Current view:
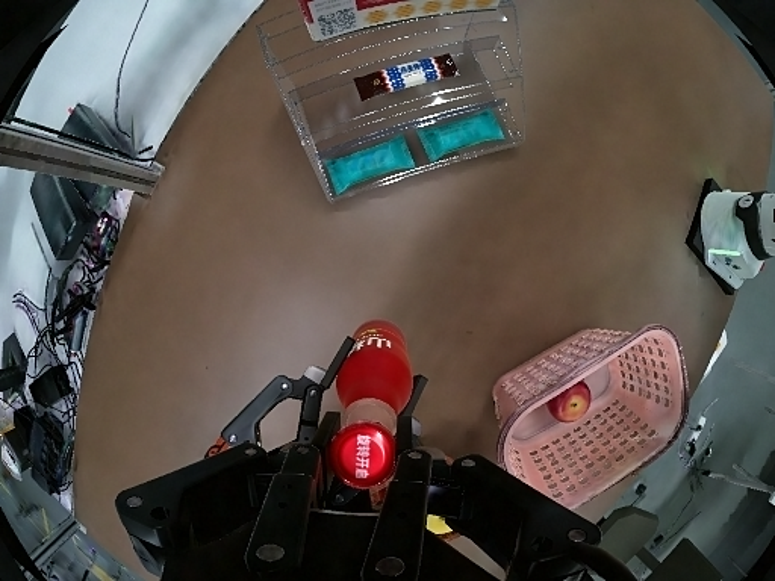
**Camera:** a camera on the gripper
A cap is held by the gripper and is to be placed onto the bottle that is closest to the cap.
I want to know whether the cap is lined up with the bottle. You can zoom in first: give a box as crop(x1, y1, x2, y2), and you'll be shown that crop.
crop(300, 360, 460, 520)
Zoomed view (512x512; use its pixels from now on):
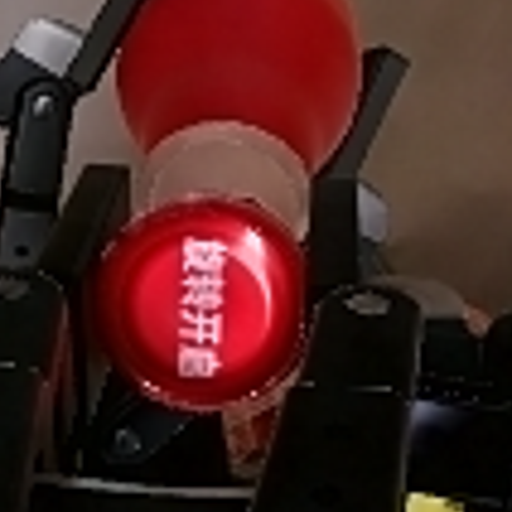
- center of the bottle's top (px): (217,259)
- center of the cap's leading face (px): (211,290)
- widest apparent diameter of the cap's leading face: 202 px
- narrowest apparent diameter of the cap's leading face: 192 px
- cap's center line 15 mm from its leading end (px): (203,304)
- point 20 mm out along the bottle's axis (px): (206,335)
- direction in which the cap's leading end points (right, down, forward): [0.01, 0.34, 0.94]
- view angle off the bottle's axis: 32°
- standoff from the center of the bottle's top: 9.1 mm
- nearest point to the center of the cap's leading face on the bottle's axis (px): (212,291)
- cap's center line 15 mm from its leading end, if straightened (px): (203,352)
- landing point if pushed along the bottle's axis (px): (216,258)
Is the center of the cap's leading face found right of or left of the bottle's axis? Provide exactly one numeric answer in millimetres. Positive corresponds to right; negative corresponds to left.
-0.1
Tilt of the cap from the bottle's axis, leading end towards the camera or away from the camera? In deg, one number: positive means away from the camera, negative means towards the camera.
26
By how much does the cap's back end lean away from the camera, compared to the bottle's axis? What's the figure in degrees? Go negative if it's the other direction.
-26
